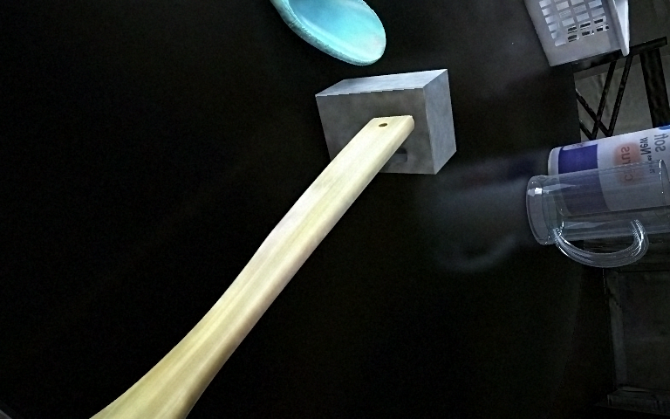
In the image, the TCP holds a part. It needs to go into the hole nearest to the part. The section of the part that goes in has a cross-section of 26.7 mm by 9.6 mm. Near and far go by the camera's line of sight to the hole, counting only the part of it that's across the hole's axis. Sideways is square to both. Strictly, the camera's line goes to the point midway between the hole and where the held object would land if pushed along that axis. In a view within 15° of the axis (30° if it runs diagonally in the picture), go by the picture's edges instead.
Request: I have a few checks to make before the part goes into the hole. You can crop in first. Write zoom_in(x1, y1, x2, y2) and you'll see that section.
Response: zoom_in(280, 0, 500, 220)
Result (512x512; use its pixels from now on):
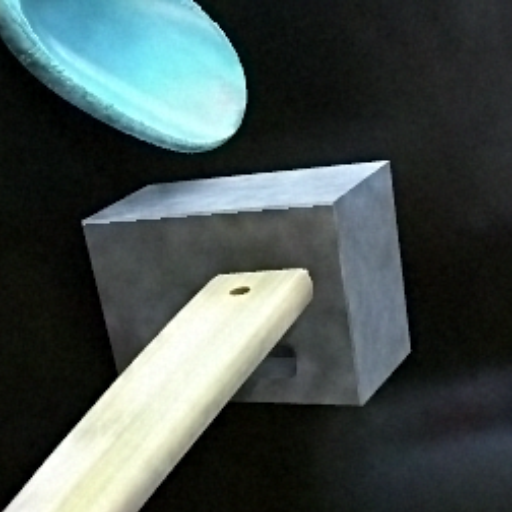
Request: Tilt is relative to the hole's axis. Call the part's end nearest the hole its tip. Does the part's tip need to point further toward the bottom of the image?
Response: Yes
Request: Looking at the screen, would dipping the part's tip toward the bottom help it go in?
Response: Yes
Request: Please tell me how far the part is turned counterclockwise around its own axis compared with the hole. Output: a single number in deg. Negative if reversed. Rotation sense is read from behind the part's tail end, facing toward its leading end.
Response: 0.6
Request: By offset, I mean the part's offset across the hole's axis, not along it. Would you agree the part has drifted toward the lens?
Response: Yes
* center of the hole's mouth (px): (250,359)
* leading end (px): (264,285)
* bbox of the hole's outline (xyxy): [201, 341, 300, 379]
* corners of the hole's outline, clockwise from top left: (201,341), (293,341), (300,379), (209,377)
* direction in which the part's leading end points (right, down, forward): [0.46, -0.57, 0.68]
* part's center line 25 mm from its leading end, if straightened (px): (216,323)
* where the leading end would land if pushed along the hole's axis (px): (281,272)
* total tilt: 7.0°
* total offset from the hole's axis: 27.4 mm
